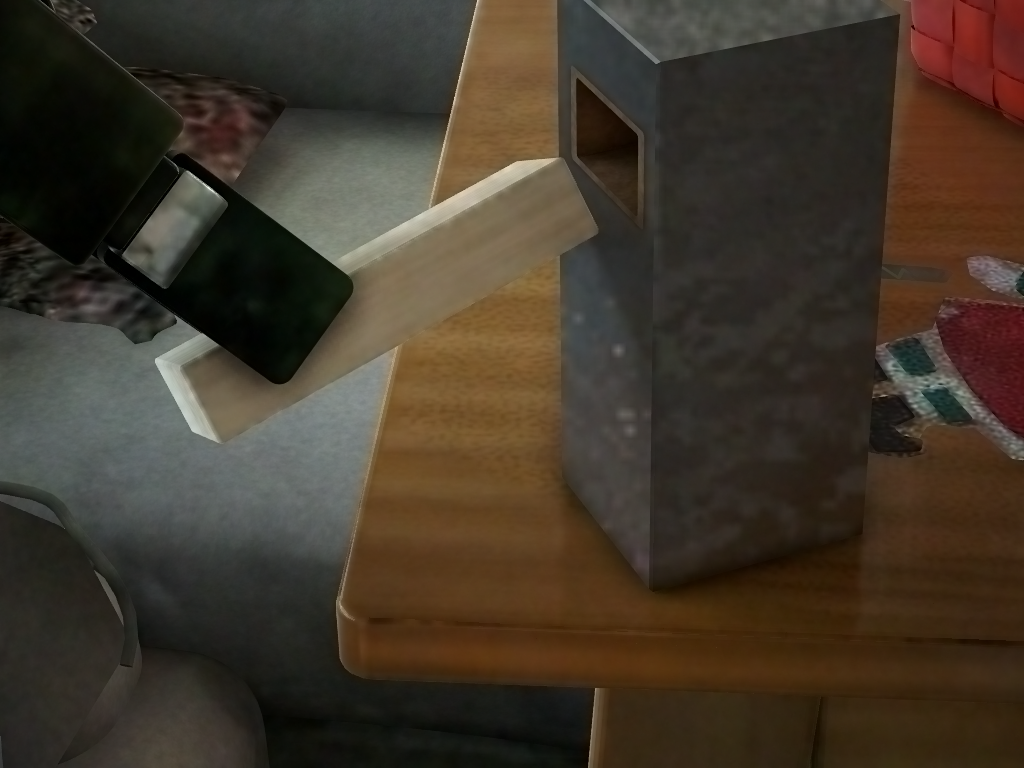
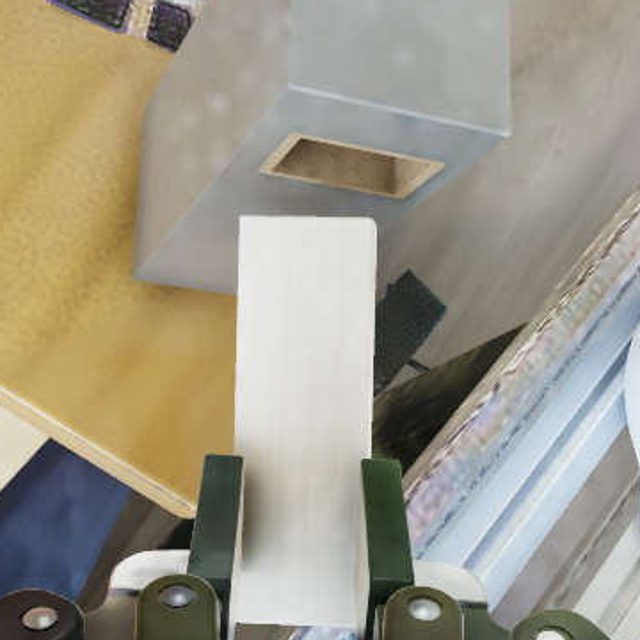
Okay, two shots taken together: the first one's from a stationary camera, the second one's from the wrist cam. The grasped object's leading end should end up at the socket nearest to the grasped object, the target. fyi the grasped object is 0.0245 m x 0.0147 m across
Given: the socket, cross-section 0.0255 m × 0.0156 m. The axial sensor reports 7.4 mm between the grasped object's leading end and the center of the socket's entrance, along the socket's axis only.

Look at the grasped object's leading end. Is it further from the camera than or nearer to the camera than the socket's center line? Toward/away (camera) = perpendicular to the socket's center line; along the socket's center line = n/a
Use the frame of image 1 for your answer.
Further

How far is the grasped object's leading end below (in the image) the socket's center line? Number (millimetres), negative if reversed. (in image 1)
7

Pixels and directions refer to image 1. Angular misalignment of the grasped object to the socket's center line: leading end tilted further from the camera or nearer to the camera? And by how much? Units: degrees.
Nearer, 2°

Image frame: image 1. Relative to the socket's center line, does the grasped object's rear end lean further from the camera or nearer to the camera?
Further

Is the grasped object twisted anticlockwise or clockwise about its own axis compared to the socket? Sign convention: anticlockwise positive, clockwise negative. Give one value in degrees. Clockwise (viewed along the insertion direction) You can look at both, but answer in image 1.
27

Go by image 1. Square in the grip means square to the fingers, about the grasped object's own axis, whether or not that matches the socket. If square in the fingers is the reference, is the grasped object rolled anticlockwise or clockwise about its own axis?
Anticlockwise
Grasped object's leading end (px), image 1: (558, 195)
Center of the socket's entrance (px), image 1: (606, 146)
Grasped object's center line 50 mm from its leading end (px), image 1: (313, 331)
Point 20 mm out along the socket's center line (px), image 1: (499, 168)
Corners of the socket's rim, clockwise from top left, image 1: (576, 76), (638, 135), (637, 217), (576, 156)
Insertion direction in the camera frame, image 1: [0.92, -0.22, 0.32]
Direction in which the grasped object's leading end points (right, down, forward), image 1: [0.84, -0.48, 0.25]
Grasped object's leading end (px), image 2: (310, 219)
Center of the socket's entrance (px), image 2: (350, 167)
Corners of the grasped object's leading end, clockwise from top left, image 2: (239, 214), (373, 217), (377, 224), (251, 222)
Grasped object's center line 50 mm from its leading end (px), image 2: (303, 485)
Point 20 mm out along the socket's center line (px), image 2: (348, 271)
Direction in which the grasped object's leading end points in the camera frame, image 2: [0.03, -1.00, -0.03]
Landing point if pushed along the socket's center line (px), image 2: (311, 183)
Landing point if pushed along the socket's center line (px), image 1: (597, 187)
